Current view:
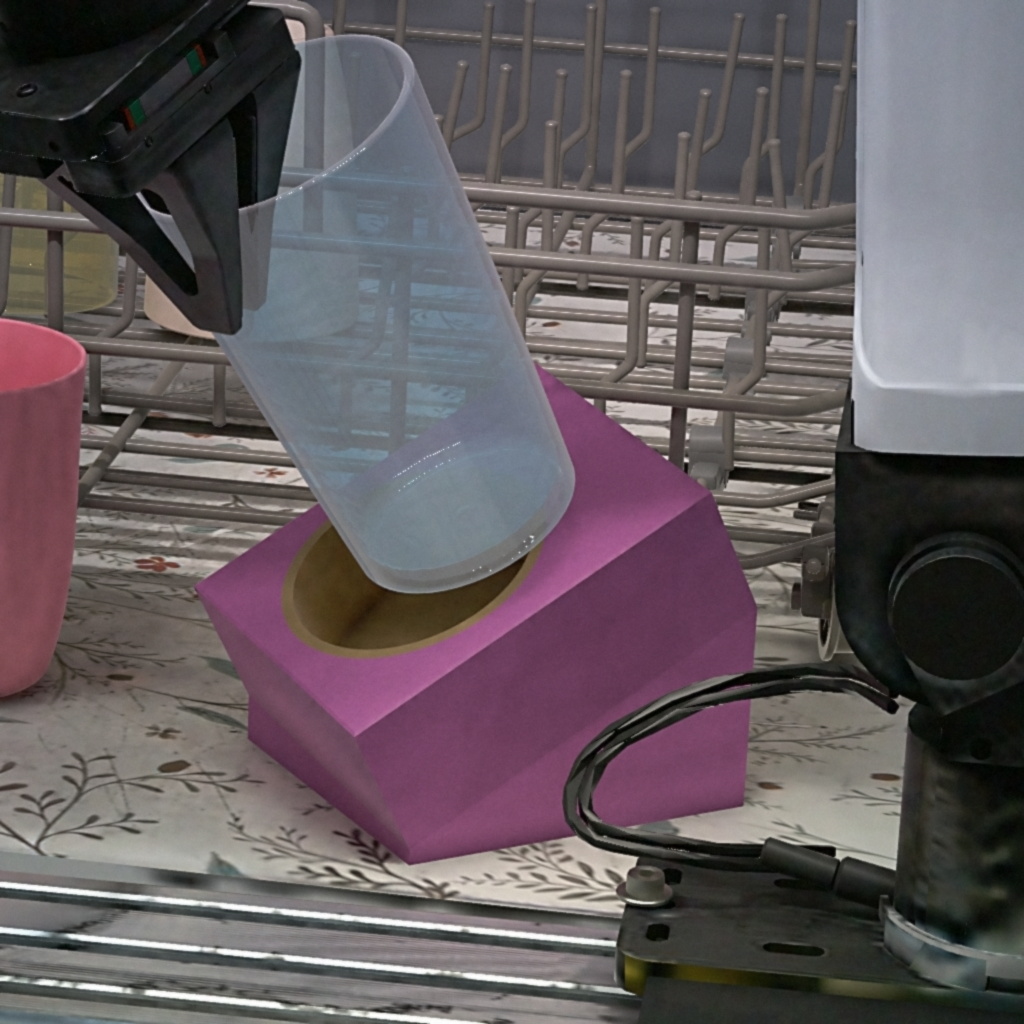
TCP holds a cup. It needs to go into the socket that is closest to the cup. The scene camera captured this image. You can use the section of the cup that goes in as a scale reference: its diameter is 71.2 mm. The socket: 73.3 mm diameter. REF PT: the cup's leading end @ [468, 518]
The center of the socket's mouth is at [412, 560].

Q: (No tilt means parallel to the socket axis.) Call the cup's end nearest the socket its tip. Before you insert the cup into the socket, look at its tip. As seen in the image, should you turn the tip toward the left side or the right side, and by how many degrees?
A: The left side, 2 degrees
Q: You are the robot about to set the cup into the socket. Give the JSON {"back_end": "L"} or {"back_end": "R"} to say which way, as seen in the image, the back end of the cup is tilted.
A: {"back_end": "L"}
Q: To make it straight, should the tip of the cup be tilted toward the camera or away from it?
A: The tip should be tilted 4° away from the camera.
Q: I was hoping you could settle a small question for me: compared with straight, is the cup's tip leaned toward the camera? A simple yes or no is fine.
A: Yes
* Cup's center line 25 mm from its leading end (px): [434, 451]
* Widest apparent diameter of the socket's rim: 256 px
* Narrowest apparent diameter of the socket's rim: 151 px
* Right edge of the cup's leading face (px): [573, 466]
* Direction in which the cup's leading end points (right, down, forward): [0.38, 0.76, 0.53]
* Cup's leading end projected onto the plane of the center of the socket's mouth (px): [479, 542]
